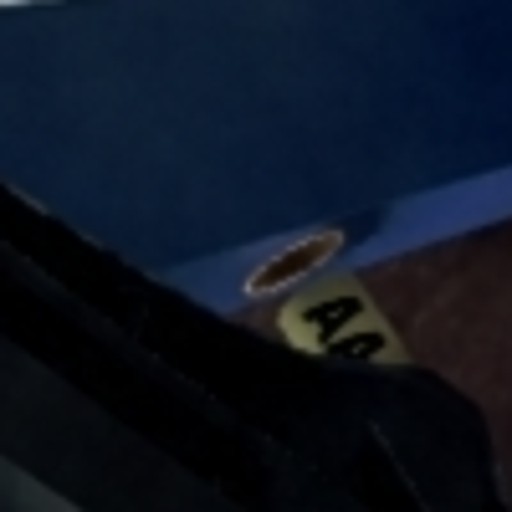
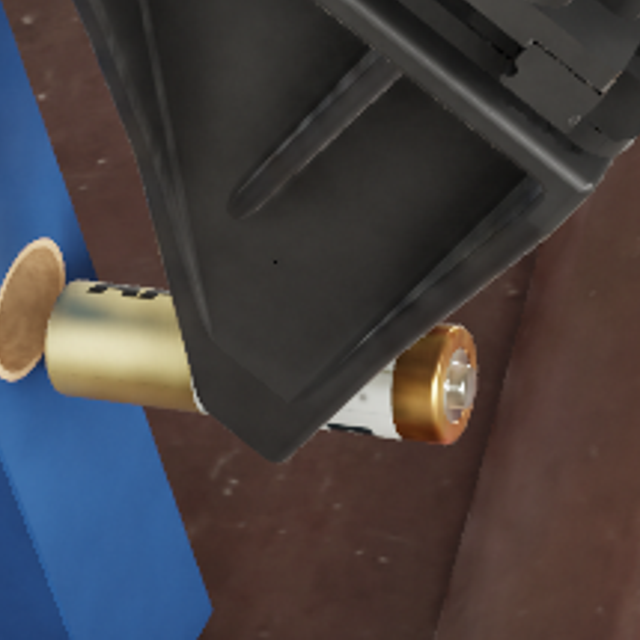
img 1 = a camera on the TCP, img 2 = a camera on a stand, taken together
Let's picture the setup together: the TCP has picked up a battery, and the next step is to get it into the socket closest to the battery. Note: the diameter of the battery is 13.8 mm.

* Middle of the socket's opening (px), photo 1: (294, 263)
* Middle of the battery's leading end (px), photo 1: (315, 296)
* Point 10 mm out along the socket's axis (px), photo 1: (326, 318)
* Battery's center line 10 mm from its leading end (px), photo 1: (348, 348)
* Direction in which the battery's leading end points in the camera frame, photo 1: [-0.52, -0.78, 0.33]
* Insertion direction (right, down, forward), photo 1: [-0.50, -0.84, 0.20]
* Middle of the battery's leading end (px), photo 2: (67, 337)
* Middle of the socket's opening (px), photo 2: (27, 309)
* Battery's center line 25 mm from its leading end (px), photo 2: (264, 361)
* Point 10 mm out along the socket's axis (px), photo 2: (101, 331)
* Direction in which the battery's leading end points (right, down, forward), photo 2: [-0.89, -0.09, 0.44]
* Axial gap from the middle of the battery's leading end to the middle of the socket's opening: 6 mm
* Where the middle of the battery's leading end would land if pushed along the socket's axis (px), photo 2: (25, 324)
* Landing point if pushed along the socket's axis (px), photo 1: (296, 265)

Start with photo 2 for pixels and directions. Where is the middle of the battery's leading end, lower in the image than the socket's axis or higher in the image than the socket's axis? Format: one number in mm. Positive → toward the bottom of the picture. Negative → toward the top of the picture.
2

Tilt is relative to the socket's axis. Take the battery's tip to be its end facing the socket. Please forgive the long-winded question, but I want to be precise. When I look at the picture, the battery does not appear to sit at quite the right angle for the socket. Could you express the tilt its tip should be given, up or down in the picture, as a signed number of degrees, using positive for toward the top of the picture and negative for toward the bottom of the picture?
+9°

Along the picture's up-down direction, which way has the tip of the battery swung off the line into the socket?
Downward
